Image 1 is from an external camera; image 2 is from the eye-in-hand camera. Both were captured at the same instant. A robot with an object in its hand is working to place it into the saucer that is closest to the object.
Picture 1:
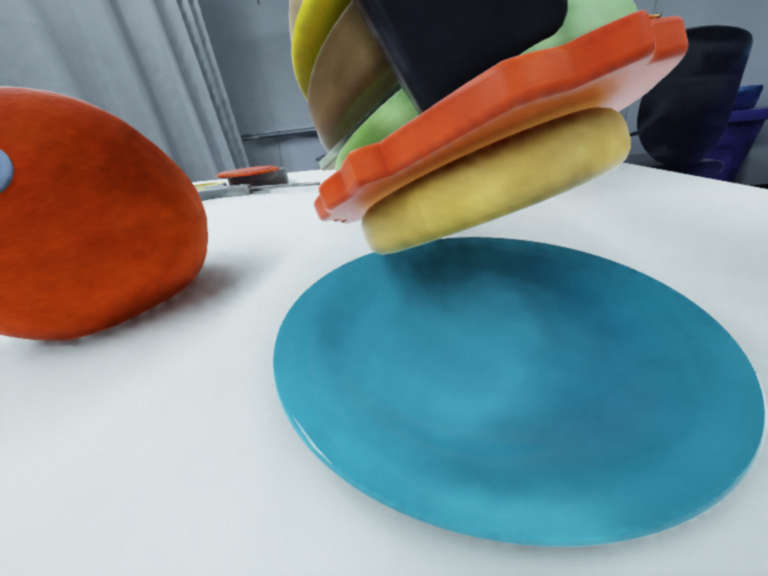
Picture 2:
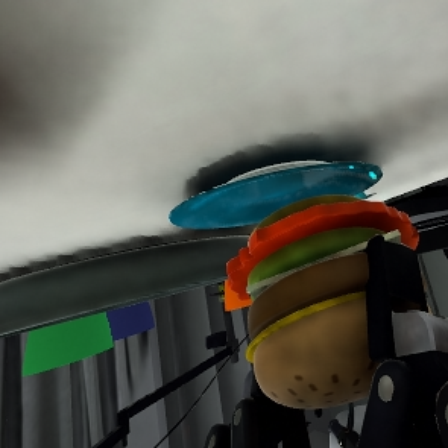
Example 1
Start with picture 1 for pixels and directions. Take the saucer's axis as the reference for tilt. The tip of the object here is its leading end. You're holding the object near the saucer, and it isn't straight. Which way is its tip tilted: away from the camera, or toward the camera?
toward

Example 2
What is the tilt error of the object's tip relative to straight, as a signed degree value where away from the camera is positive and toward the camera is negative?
-14°

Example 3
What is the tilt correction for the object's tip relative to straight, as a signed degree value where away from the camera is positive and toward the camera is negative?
+14°

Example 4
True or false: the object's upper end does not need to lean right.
false

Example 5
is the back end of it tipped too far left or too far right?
left

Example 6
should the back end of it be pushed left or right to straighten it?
right

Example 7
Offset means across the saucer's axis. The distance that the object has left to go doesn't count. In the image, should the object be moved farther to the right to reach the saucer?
No

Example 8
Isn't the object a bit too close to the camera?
No

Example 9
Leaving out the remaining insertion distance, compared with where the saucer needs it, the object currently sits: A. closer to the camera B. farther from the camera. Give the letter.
B
